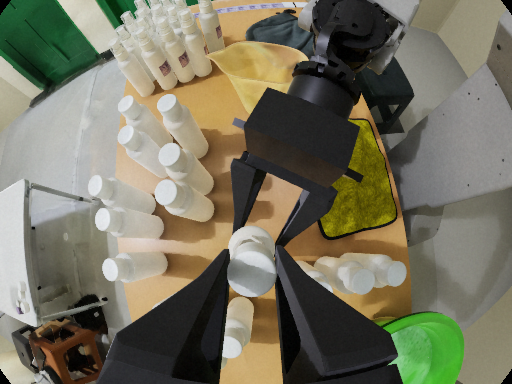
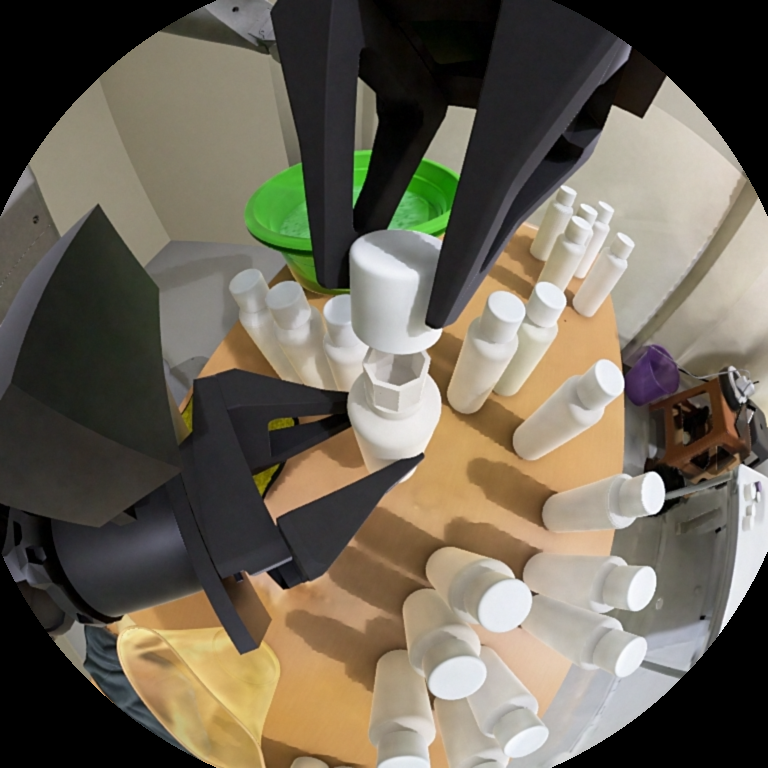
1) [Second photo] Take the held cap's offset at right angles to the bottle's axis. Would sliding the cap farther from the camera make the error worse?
Yes

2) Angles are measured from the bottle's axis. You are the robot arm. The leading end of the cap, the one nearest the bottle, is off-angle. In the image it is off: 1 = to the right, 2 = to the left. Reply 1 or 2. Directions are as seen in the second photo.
2

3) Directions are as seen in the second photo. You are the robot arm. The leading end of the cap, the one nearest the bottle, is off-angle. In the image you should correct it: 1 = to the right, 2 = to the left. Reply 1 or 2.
1

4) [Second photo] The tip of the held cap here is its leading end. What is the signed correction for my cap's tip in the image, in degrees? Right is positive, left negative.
3°

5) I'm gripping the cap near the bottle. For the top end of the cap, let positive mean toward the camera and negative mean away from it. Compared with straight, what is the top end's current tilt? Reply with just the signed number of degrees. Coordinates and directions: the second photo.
-10

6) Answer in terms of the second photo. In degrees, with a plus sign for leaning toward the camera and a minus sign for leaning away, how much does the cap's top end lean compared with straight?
-10°

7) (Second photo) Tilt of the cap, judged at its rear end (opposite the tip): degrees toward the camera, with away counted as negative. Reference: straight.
-10°
